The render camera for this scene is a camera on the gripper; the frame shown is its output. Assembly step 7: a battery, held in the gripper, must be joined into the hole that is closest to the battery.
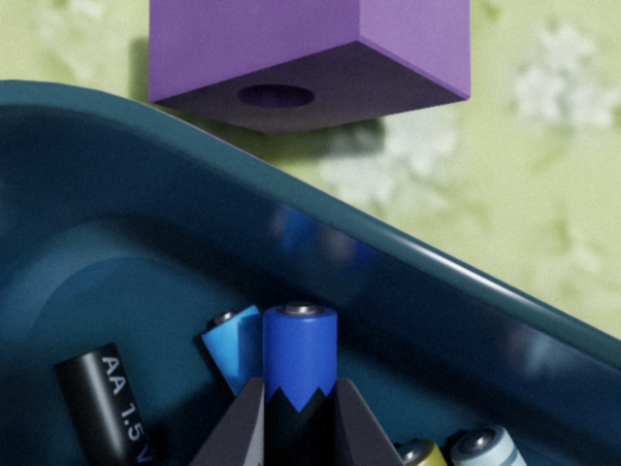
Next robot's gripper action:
Tilt the battery's rear end 6° toward the viewer, pivoting on its leading end. Shift the battery 4.8 mm to the left and 2.6 mm toward the viewer. Then guide it straight in.

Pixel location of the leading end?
[300, 303]

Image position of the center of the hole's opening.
[275, 97]

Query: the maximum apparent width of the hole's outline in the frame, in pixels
80

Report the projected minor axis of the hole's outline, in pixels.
24

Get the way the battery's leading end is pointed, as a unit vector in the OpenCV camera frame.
[0.01, -1.00, -0.05]

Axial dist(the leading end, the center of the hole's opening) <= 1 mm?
no

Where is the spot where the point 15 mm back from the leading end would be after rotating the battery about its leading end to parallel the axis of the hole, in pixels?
[300, 383]
